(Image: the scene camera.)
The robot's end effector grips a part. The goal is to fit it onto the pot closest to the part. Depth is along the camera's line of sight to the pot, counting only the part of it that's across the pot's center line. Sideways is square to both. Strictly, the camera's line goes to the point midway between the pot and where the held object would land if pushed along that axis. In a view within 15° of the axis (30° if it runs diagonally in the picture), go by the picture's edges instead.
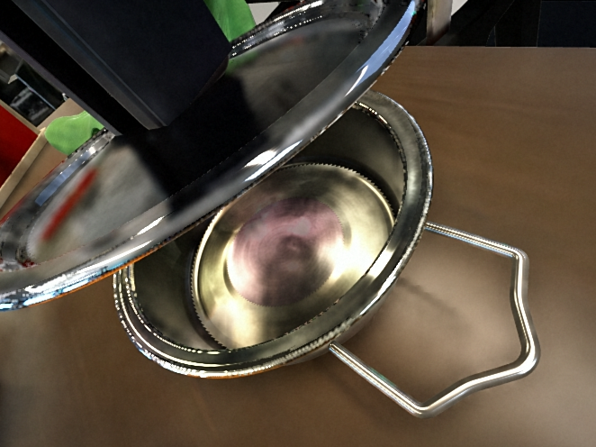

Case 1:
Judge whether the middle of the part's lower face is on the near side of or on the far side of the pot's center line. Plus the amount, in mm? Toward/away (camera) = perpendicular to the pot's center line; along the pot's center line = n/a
Far side, 1.5 mm

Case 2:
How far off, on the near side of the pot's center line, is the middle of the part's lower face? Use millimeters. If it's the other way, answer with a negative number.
-1.5

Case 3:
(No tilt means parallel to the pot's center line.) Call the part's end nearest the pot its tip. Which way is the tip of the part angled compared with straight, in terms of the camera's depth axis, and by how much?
Toward the camera, 10°

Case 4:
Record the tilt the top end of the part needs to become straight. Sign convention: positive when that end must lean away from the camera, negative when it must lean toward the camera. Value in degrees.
-10°
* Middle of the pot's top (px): (241, 195)
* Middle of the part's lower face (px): (183, 122)
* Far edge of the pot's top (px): (194, 135)
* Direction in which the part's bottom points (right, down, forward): [0.42, 0.60, 0.68]
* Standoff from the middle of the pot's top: 24.6 mm
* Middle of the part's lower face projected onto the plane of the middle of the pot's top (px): (238, 193)
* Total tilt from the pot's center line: 10 degrees
